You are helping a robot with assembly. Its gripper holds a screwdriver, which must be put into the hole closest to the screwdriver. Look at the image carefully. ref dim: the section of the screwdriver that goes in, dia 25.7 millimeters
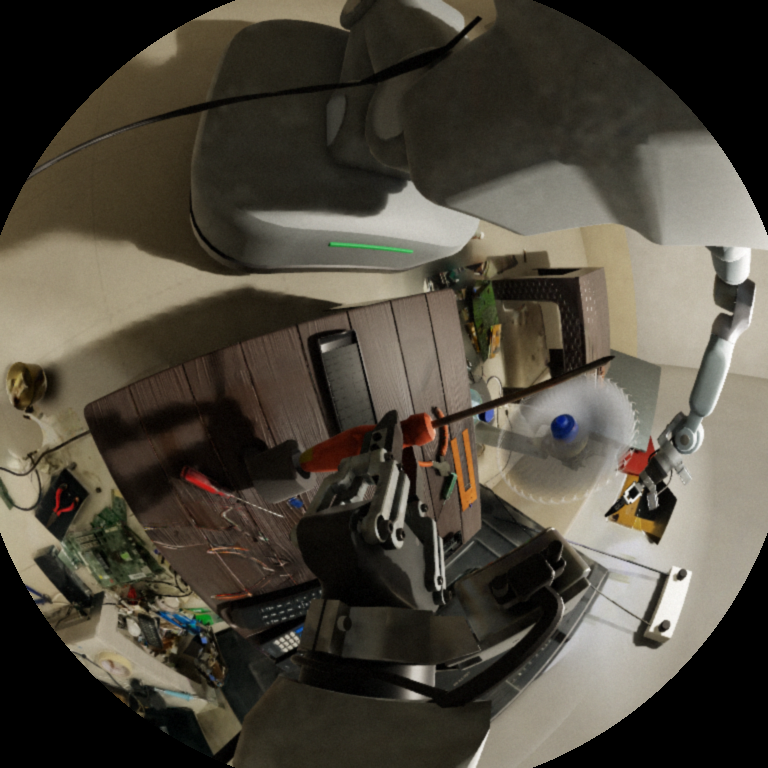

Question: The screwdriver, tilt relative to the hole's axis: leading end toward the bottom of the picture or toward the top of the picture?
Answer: up
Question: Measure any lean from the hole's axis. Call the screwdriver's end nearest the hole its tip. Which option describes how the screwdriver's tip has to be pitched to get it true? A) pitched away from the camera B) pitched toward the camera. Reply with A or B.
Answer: B
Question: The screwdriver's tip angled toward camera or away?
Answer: away
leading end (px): (303, 462)
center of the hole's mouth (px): (301, 463)
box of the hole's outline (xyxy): [291, 448, 310, 479]
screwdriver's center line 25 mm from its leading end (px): (327, 456)
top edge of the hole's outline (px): (294, 448)
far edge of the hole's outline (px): (307, 461)
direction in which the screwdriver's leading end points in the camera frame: [-0.90, 0.34, 0.27]
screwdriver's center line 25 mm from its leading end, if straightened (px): (329, 451)
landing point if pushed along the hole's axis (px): (300, 464)
